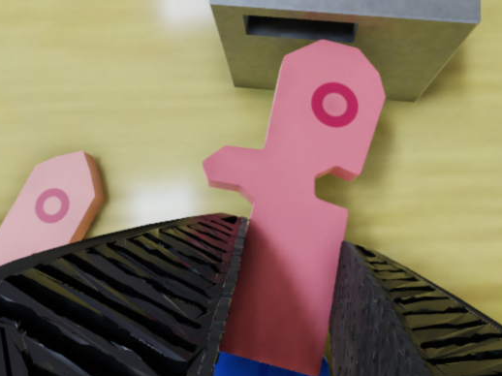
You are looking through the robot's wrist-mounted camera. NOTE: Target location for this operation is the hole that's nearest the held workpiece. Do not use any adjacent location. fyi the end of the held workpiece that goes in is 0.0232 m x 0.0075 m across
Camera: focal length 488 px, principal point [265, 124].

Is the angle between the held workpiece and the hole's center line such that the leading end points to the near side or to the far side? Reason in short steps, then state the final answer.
If it were straight, the held workpiece would be seen about 65° from end-on
It's seen about 62° from end-on
Its rear end leans 65 - 62 = 3° to the near side, so its leading end points to the far side
=> Far side

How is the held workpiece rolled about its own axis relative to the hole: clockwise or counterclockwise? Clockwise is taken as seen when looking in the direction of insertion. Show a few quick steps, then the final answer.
Across its leading end, its midline runs from [313, 43] to [362, 57]
Matched to the hole, that would run from [313, 45] to [362, 56]
So it's rolled about 8° clockwise
=> Clockwise

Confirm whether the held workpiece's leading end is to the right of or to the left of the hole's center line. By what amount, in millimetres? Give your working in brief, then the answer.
Leading end at [337, 50], hole at [299, 29]
Gap along the axis ≈ 4.4 mm
Pushed straight in, it lands at [339, 32]
Its miss has a component of 39.4 px right
Scale that way ≈ 4.4 px/mm
Offset = 39.4 / 4.4 = 9.0 mm
=> Right, 9.0 mm

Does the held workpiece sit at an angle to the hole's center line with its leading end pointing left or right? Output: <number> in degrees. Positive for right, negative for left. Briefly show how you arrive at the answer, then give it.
Leading end at [337, 50]
50 mm back along its center line: [283, 274]
If it were straight, that would be at [321, 282]
The difference has a component of 39.2 px left
At about 5.13 px/mm, that's 39.2 / 5.13 = 7.6 mm
Its rear end leans asin(7.6 / 50) = 9° that way, so its leading end points right
=> 9

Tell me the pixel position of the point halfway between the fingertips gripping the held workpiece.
[288, 247]

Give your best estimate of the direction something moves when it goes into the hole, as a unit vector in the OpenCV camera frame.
[0.10, -0.96, 0.27]
